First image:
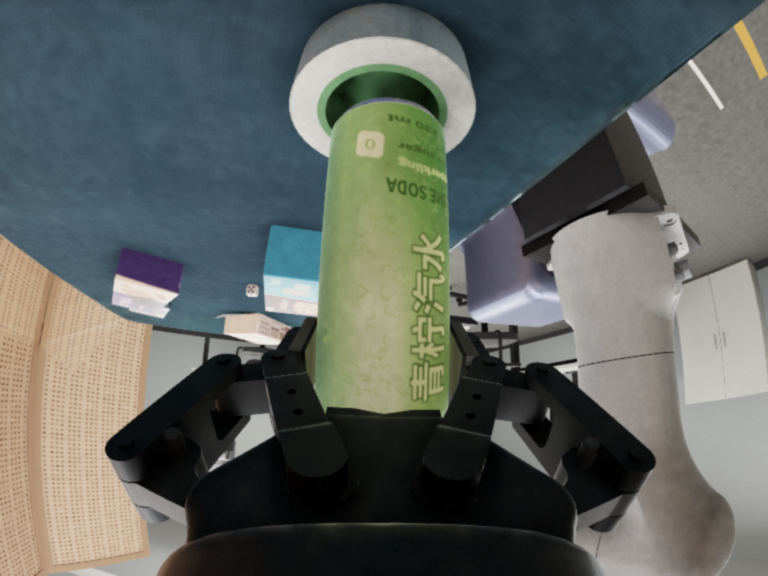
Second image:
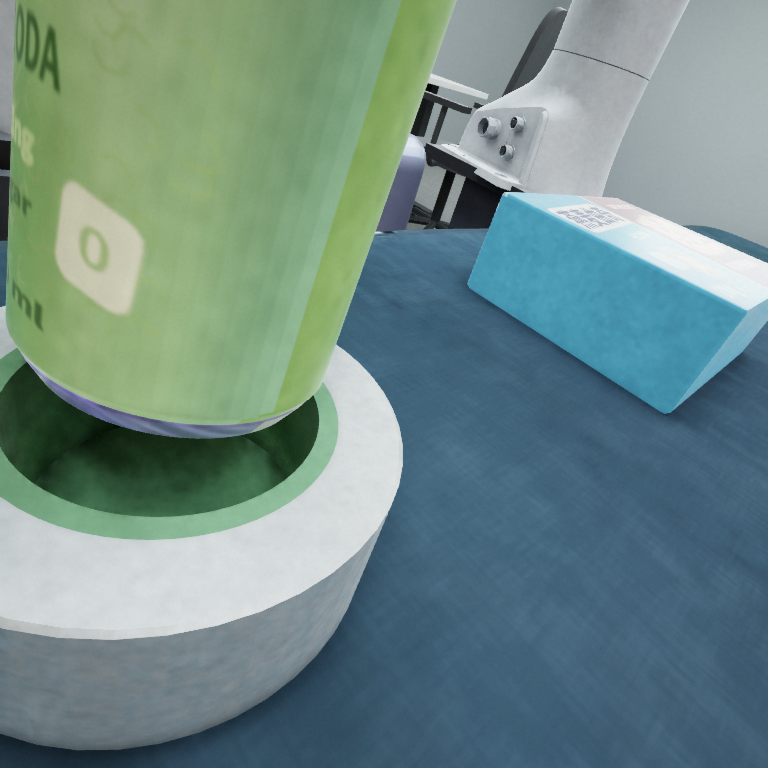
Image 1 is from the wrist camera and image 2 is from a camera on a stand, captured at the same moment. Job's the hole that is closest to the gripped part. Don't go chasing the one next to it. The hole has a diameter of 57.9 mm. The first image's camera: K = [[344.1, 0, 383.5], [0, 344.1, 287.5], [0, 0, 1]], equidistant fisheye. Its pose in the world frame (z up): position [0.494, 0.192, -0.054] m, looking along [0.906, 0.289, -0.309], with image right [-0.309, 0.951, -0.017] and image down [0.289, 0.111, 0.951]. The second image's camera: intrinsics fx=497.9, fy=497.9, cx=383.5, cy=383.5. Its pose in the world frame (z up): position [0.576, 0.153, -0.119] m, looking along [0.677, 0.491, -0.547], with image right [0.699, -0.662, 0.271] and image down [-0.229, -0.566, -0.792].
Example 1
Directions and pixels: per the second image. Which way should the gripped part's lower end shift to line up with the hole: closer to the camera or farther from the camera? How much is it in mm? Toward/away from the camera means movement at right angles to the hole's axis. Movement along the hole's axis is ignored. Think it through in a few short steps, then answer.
The second image: leading end at (179, 364), hole at (176, 400)
The first image: leading end at (388, 127), hole at (382, 115)
Let g be the gap along the axis, d the offset away from the second image's camera, and s the offset to the right in the second image
s ≈ 0.3 mm
In the second image it looks 7.1 mm out along the axis: 0.77 g + 0.63 d = 7.1
In the first image it looks 3.3 mm across the axis (right is positive): 0.73 d - 0.69 s = 3.3
Solving: g = 5.3 mm, d = 4.8 mm
Final answer: 4.8 mm closer
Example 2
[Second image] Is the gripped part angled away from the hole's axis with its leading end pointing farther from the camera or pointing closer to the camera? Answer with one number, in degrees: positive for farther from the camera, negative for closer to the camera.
-6
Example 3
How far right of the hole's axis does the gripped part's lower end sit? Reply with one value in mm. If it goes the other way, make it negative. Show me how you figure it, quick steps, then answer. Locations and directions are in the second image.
Leading end at (179, 364), hole at (176, 400)
Gap along the axis ≈ 5.2 mm
Pushed straight in, it lands at (178, 385)
Its miss has a component of 1.5 px right
Scale that way ≈ 5.31 px/mm
Offset = 1.5 / 5.31 = 0.3 mm
Final answer: 0.3
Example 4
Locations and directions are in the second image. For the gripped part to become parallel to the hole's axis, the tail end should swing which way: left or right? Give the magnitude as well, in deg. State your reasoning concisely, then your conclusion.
Leading end at (179, 364)
50 mm back along its center line: (234, 97)
If it were straight, that would be at (195, 88)
The difference has a component of 41.2 px right
At about 7.09 px/mm, that's 41.2 / 7.09 = 5.8 mm
Its tail end leans asin(5.8 / 50) = 7° that way, so its leading end points left
Final answer: 7° left
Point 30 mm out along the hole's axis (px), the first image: (380, 159)
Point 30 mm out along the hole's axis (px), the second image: (183, 261)
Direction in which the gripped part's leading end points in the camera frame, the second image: [-0.35, 0.84, 0.42]
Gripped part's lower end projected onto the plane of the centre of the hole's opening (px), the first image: (388, 120)
